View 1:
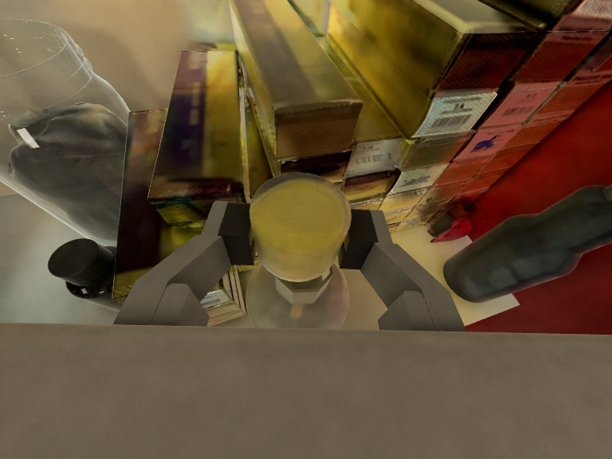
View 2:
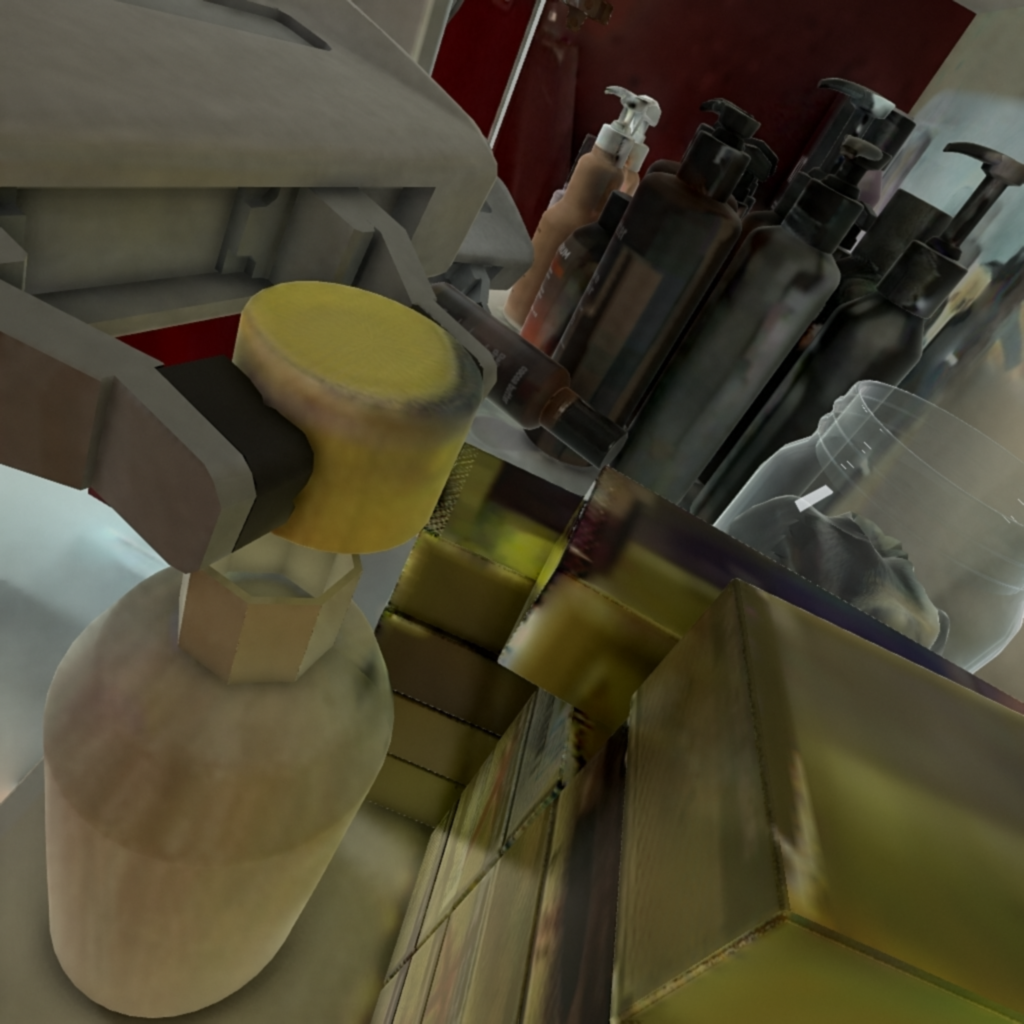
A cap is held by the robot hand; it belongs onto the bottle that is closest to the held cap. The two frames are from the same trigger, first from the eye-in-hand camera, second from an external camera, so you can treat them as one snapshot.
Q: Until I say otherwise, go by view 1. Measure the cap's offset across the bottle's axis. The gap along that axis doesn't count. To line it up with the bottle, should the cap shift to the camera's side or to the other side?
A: the camera's side
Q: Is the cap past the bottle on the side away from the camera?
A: Yes
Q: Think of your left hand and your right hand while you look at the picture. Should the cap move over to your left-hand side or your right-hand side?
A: It should move over to the right-hand side.
